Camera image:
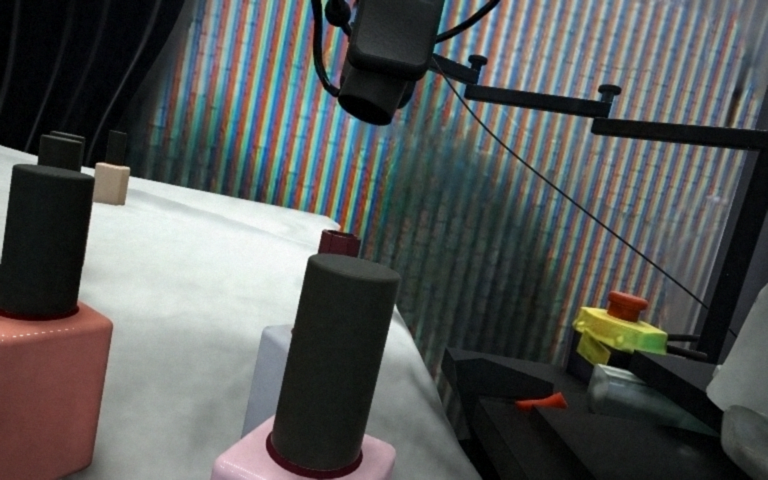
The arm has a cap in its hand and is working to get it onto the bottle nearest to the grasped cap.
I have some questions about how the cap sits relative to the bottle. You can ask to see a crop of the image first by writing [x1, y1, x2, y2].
[210, 0, 490, 280]
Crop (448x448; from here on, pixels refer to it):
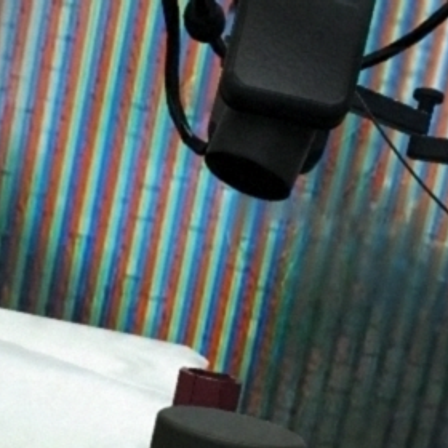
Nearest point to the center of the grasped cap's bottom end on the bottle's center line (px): [254, 180]
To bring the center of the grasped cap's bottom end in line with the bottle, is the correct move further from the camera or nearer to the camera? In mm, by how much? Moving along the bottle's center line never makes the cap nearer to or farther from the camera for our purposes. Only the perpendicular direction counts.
Unclear from this view: somewhere between 7.0 mm nearer and 3.0 mm further. I'd look again from closer, or from another side.
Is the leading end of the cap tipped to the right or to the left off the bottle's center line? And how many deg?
Left, 10°
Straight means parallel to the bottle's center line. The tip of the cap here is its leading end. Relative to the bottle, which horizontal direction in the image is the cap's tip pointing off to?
Left
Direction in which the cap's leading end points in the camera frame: [-0.37, 0.92, -0.13]
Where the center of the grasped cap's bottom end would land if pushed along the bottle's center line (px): [204, 374]
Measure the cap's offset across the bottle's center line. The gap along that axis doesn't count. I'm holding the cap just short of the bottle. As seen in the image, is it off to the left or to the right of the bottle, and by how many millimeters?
To the left, 1.5 mm
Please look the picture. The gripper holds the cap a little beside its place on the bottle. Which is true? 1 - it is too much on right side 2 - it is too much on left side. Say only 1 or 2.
2
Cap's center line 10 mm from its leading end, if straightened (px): [258, 122]
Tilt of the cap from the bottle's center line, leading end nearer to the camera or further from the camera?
Nearer
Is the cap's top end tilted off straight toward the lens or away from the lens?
Away from the lens, 14 degrees.
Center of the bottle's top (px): [212, 375]
